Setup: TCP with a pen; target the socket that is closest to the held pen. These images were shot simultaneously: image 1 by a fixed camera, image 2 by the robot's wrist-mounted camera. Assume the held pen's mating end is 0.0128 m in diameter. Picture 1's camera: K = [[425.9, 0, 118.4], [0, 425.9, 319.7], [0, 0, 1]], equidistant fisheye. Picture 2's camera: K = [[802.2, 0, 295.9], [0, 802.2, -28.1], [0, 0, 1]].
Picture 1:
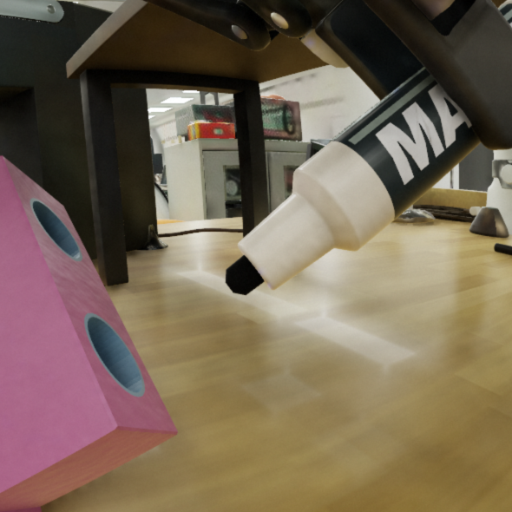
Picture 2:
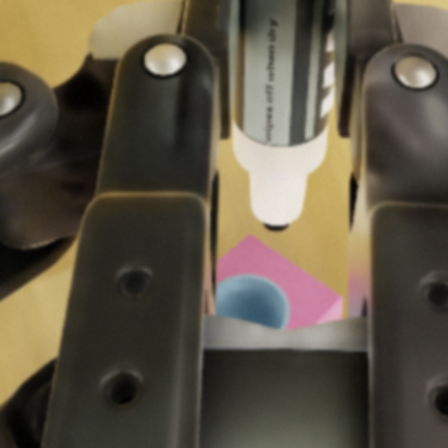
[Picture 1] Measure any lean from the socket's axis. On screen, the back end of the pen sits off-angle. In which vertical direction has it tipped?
Up
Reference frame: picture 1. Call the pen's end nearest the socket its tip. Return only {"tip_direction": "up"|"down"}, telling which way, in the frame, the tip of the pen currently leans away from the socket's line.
{"tip_direction": "down"}
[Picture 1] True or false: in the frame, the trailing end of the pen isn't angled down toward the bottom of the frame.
True
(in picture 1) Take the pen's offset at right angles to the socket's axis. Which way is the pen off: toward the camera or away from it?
Toward the camera, 6 mm.
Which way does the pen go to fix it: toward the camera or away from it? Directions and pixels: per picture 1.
Away from the camera, 6 mm.
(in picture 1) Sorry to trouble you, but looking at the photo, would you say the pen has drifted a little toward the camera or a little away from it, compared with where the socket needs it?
toward
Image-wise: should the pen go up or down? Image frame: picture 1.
Up
